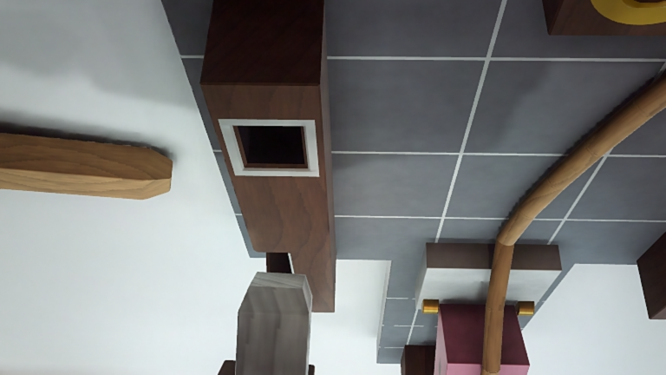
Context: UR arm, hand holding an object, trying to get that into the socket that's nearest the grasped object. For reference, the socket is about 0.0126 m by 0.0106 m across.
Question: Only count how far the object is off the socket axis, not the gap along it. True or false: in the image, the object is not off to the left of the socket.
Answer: True

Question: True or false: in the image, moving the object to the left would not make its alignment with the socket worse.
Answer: True

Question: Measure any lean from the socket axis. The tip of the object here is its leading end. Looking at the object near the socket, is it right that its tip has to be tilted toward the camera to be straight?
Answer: No

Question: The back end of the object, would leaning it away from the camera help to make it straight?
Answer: No

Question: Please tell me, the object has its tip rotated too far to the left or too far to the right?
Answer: Too far to the left.

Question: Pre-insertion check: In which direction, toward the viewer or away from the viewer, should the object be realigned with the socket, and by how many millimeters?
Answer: Away from the viewer, 4.8 mm

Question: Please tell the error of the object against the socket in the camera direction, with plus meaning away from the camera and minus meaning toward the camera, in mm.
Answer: -4.8 mm
